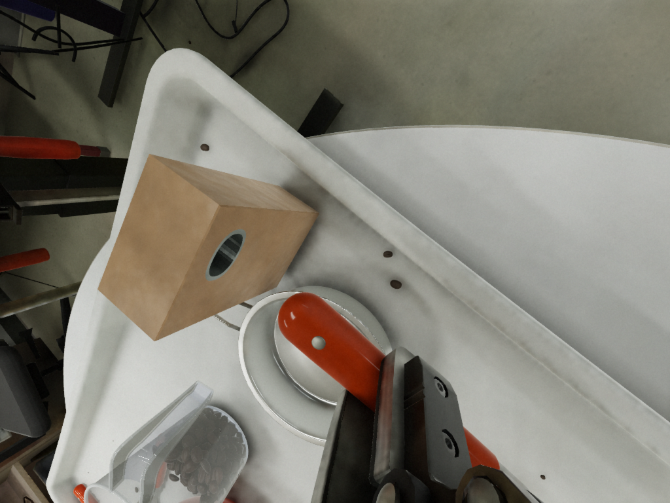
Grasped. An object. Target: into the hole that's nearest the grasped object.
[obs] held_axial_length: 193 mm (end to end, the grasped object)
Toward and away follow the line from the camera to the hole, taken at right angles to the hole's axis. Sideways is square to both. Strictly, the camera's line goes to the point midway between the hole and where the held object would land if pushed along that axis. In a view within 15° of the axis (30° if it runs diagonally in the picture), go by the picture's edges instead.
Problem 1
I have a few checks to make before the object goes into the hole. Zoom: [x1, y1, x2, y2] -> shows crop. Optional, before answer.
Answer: [130, 140, 410, 420]
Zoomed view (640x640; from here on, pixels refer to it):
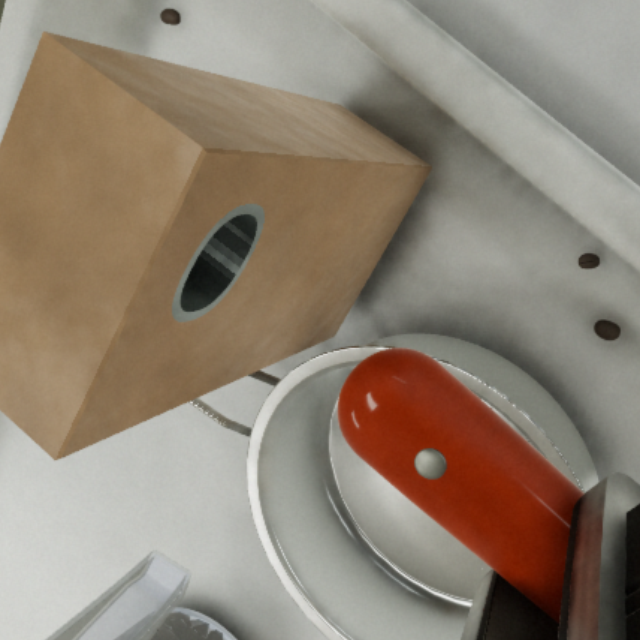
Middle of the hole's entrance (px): (219, 263)
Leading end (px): (353, 369)
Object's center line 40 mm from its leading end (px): (560, 550)
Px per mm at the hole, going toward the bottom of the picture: 6.4
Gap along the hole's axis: 29.3 mm
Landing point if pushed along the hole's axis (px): (208, 257)
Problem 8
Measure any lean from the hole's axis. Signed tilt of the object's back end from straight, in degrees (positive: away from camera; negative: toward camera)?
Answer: +11°
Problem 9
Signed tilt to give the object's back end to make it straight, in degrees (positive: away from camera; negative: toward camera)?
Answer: -11°
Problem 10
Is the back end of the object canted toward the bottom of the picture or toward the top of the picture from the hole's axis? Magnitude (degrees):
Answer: Down, 3°
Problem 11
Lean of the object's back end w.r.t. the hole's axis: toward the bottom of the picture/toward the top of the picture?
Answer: Down
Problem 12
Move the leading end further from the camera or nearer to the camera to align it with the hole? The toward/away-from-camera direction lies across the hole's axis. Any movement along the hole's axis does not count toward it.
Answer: Further
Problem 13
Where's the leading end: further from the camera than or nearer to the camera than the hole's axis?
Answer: Nearer
